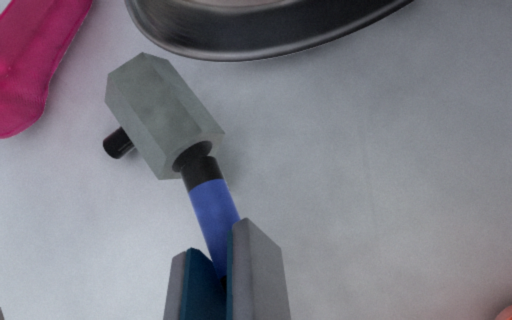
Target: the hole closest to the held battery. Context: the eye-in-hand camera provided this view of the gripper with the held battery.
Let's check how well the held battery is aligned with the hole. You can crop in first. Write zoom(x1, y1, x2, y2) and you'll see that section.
zoom(140, 90, 310, 260)
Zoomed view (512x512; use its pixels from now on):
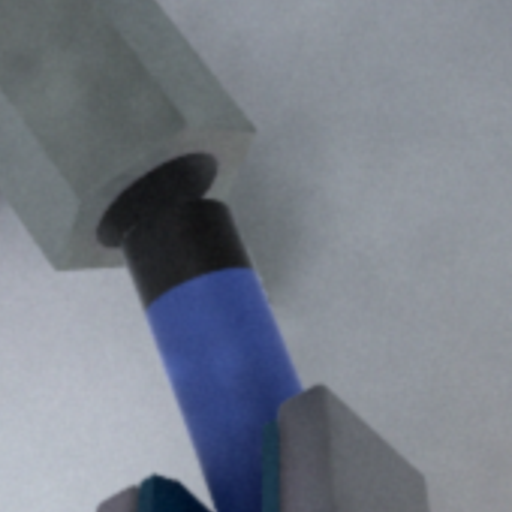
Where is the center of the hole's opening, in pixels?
(158, 201)
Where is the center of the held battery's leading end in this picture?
(171, 217)
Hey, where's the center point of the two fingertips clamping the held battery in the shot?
(260, 494)
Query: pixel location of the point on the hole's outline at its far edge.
(174, 223)
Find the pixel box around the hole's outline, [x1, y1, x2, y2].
[96, 152, 218, 248]
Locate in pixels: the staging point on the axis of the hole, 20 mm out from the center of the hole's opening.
(250, 326)
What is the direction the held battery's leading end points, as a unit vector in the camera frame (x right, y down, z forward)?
[-0.38, -0.86, 0.33]
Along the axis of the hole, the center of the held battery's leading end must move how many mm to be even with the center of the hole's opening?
4 mm
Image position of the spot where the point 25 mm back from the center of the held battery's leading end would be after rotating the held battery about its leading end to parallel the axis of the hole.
(291, 380)
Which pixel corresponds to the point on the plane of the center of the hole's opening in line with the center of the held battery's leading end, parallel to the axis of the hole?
(153, 193)
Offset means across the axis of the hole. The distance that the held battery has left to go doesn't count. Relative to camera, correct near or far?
Far
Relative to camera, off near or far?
Near
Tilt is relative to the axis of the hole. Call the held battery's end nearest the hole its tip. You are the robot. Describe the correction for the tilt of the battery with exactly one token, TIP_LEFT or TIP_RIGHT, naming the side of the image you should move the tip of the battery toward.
TIP_LEFT
